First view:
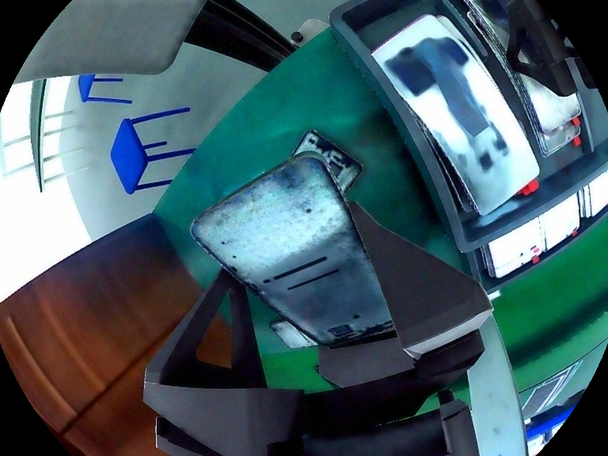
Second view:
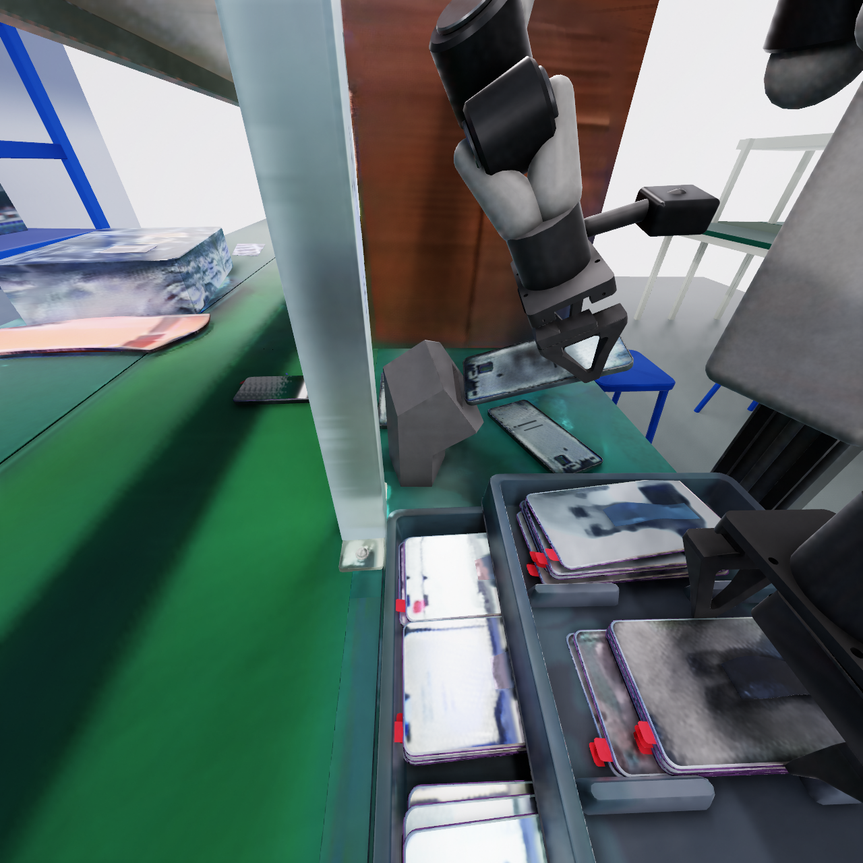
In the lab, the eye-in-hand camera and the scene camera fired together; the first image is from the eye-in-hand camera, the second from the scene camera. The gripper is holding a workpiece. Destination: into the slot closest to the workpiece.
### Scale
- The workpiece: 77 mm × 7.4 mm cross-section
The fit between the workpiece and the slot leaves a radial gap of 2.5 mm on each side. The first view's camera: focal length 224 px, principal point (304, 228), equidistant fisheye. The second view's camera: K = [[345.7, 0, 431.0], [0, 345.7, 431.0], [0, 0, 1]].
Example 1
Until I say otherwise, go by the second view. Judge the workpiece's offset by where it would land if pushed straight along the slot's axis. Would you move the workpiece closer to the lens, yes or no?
Yes

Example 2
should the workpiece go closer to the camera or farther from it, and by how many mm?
closer to the camera, 2.3 mm

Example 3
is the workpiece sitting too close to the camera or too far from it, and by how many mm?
too far from the camera, 2.3 mm

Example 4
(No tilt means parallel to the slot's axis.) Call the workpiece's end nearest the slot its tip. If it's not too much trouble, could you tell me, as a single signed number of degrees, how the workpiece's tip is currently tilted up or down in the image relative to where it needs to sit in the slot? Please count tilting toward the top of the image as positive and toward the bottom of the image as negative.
+16°

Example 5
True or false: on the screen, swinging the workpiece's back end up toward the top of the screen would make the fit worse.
False
